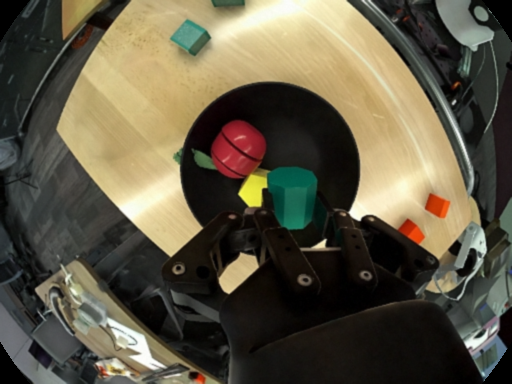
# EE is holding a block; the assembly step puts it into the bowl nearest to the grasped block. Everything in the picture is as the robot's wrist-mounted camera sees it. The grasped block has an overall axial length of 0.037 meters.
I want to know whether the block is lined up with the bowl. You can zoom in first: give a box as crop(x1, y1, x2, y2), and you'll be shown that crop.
crop(150, 0, 460, 310)
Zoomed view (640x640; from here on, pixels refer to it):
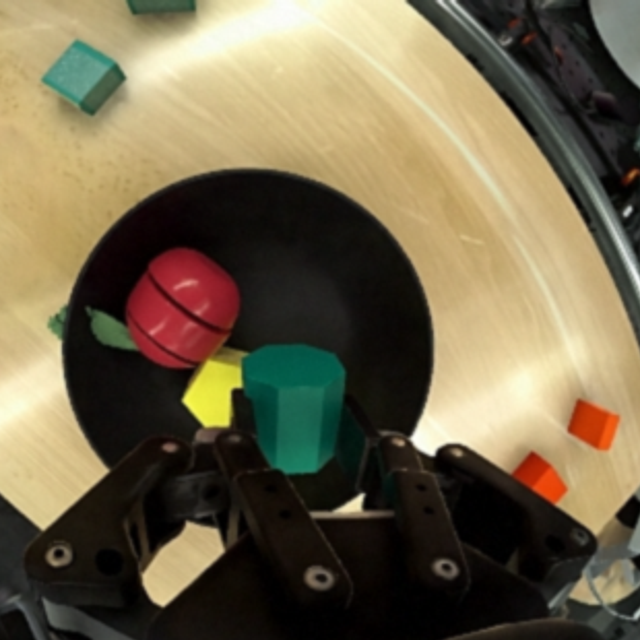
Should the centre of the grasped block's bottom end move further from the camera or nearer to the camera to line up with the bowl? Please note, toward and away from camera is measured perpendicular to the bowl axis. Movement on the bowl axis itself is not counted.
Nearer
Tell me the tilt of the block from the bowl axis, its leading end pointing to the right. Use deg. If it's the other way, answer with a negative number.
-1
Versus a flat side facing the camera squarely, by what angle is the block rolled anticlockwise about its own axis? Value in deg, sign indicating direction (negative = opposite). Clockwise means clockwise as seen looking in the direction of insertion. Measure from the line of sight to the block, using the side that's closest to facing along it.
-17
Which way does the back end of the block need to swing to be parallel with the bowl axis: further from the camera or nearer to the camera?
Nearer
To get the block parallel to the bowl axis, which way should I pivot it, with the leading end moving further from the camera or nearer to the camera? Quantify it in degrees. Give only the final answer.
Further, 12 degrees
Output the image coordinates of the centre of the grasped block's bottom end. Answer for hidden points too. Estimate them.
(283, 384)
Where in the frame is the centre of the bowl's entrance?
(249, 367)
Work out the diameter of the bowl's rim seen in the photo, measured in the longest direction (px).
359 px
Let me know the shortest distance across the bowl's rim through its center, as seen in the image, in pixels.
348 px
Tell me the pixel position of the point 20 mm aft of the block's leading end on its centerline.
(291, 408)
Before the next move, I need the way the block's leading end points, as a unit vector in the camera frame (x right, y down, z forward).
[-0.01, -0.49, 0.87]
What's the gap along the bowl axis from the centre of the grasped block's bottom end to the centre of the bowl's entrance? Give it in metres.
Unclear when looking along the axis: about 0.0000 to 0.0140 m. A look from the side would help.
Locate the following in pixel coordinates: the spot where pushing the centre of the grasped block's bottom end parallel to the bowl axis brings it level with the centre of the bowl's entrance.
(282, 381)
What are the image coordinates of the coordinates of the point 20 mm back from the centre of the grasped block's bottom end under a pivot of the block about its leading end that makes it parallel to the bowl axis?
(288, 399)
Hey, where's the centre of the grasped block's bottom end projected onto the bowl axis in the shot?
(249, 370)
